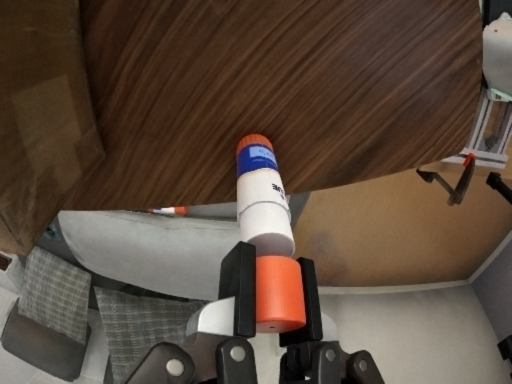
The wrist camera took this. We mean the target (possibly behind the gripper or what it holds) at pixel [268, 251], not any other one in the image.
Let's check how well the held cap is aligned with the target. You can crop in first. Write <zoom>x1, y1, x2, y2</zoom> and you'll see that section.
<zoom>180, 200, 340, 360</zoom>
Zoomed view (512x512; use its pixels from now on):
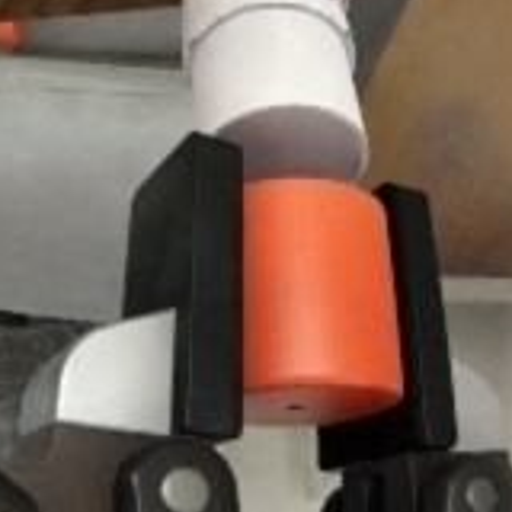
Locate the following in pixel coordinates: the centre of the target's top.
(283, 165)
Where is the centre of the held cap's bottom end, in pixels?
(287, 223)
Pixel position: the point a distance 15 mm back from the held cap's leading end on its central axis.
(292, 327)
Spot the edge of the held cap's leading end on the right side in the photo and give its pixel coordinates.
(385, 215)
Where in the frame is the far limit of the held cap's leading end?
(293, 260)
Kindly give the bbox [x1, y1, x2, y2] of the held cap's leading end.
[189, 177, 385, 261]
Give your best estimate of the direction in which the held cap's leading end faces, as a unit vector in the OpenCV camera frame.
[-0.02, -0.72, 0.69]
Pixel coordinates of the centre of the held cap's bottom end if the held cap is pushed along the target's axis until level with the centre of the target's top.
(284, 200)
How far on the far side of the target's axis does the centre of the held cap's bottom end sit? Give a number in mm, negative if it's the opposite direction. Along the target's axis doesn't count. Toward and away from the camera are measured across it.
8
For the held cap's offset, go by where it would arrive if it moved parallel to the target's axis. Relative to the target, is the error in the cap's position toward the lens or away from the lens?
Away from the lens
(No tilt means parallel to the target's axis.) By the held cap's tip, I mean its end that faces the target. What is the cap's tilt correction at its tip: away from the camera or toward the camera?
The tip needs 10.9° away from the camera.
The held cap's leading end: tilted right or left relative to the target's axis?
Right
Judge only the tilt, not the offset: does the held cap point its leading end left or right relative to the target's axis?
Right
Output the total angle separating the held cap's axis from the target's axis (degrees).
11.6
